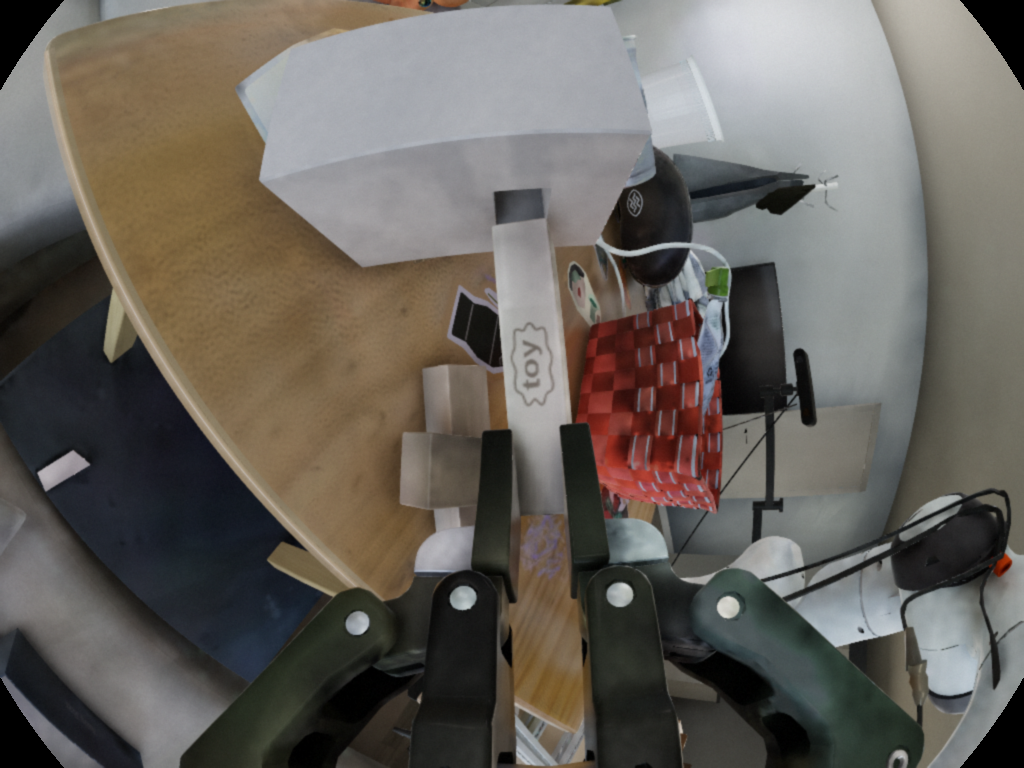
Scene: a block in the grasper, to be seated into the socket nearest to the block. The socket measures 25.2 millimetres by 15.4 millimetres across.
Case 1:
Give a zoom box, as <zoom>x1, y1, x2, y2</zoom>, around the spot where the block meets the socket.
<zoom>300, 50, 780, 530</zoom>
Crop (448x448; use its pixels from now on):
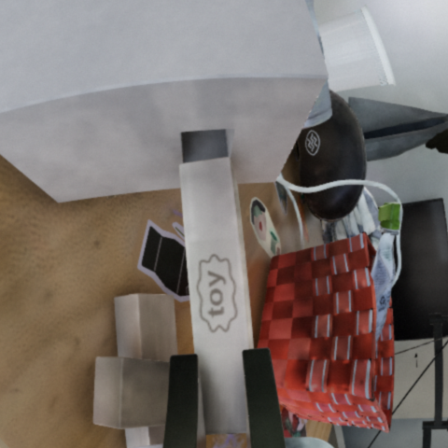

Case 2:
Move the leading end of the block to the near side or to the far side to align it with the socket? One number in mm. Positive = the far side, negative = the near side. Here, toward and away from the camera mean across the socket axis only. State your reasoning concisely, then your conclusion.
Leading end at (210, 174), socket at (206, 149)
Gap along the axis ≈ 7.2 mm
Pushed straight in, it lands at (208, 153)
Its miss has a component of 4.3 px to the far side
Scale that way ≈ 1.38 px/mm
Offset = 4.3 / 1.38 = 3.1 mm
So: -3.1

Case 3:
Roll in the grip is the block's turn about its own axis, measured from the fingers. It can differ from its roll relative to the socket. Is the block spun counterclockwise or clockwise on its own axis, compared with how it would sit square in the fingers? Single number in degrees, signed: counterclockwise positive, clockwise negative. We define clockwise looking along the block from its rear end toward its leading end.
6

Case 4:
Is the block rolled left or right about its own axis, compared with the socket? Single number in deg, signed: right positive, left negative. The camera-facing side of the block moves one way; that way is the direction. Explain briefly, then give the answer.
Across its leading end, its midline runs from (187, 178) to (234, 171)
Matched to the socket, that would run from (186, 176) to (234, 173)
So it's rolled about 10° left
So: -10

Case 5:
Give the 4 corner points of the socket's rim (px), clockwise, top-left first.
(178, 132), (234, 128), (229, 164), (183, 167)

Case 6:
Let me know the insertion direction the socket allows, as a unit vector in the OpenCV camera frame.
[-0.08, -1.00, 0.03]

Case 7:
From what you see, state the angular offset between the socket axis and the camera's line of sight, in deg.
64

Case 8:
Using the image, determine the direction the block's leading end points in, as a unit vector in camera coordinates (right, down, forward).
[-0.09, -1.00, 0.03]

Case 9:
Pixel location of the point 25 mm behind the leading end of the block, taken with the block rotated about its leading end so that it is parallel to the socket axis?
(217, 253)
